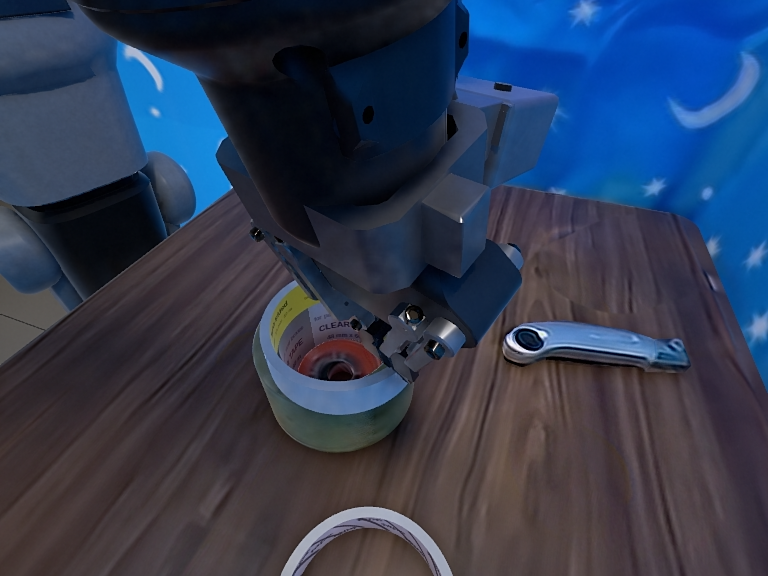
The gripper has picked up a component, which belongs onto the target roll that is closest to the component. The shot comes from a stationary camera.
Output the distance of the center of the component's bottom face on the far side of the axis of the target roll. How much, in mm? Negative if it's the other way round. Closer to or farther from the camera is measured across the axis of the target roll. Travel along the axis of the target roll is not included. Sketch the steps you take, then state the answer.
Lower end at (345, 344), target roll at (337, 332)
Gap along the axis ≈ 15.9 mm
Pushed straight on, it lands at (346, 359)
Its miss has a component of 27.7 px to the near side
Scale that way ≈ 1.17 px/mm
Offset = 27.7 / 1.17 = 23.7 mm
Answer: -23.7
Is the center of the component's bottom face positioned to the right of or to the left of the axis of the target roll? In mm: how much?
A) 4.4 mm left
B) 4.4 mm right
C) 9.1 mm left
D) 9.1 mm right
B
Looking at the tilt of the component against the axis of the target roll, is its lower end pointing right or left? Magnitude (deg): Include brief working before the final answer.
Lower end at (345, 344)
20 mm back along its center line: (343, 323)
If it were straight, that would be at (343, 323)
The difference has a component of 0.0 px right
At about 1.7 px/mm, that's 0.0 / 1.7 = 0.0 mm
Its top leans asin(0.0 / 20) = 0° that way
Answer: 0 deg
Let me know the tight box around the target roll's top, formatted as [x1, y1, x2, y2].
[253, 277, 418, 407]
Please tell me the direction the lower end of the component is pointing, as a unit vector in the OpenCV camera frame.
[-0.01, 0.72, 0.69]
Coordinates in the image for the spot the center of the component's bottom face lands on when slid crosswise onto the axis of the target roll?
(335, 317)
